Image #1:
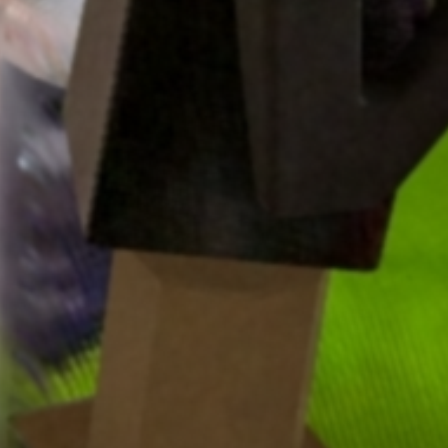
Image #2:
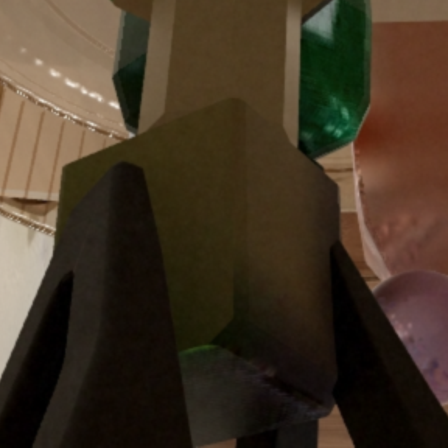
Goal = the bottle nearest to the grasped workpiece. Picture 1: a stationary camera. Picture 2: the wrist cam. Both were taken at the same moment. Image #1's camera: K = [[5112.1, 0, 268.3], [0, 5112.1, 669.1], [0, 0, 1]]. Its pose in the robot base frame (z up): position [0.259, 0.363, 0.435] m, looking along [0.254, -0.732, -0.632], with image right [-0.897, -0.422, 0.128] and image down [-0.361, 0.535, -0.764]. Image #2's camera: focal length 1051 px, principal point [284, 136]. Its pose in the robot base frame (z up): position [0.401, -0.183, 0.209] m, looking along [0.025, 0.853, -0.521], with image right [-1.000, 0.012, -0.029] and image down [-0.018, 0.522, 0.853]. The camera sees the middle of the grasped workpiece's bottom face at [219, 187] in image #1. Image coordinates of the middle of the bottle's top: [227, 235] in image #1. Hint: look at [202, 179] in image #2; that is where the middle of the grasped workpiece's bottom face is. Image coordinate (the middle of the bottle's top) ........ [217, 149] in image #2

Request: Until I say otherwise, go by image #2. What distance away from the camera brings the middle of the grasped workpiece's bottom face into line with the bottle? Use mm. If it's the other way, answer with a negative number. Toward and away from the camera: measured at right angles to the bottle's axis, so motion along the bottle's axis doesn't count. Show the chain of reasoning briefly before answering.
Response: Image #2: leading end at [202, 179], bottle at [217, 149]
Image #1: leading end at [219, 187], bottle at [227, 235]
Let g be the gap along the axis, d the offset away from image #2's camera, and s the offset to the right in image #2
s ≈ -1.8 mm
In image #2 it looks 4.5 mm out along the axis: 0.86 g + 0.51 d = 4.5
In image #1 it looks 4.8 mm out along the axis: 0.82 g - 0.5 d - 0.26 s = 4.8
Solving: g = 5.3 mm, d = 0.0 mm
Answer: 0.0
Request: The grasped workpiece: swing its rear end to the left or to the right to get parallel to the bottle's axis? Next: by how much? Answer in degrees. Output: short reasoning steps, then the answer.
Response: Leading end at [202, 179]
30 mm back along its center line: [194, 377]
If it were straight, that would be at [186, 383]
The difference has a component of 7.2 px to the right
At about 7.84 px/mm, that's 7.2 / 7.84 = 0.9 mm
Its rear end leans asin(0.9 / 30) = 2° that way, so its leading end points to the left
Answer: Left, 2°
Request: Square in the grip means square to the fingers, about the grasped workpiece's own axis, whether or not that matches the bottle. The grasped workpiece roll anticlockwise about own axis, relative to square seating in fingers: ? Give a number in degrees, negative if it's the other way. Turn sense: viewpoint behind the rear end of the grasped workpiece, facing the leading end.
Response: -23
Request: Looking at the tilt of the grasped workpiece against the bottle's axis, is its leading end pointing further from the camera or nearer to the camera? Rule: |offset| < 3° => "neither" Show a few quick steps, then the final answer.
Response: If it were straight, the grasped workpiece would be seen about 61° from end-on
It's seen about 57° from end-on
Its rear end leans 61 - 57 = 4° nearer to the camera, so its leading end points further from the camera
Answer: Further
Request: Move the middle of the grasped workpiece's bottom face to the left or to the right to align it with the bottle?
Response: Right
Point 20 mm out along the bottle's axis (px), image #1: [251, 75]
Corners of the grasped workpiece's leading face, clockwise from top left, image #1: [60, 102], [345, 131], [382, 274], [85, 246]
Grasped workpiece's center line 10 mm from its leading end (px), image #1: [237, 105]
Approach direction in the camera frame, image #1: [-0.13, 0.76, 0.63]
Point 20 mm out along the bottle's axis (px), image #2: [208, 275]
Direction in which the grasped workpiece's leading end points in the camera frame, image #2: [-0.01, -0.81, 0.58]
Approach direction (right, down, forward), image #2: [0.03, -0.85, 0.52]
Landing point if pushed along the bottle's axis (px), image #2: [205, 148]
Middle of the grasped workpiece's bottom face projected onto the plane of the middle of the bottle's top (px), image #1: [212, 228]
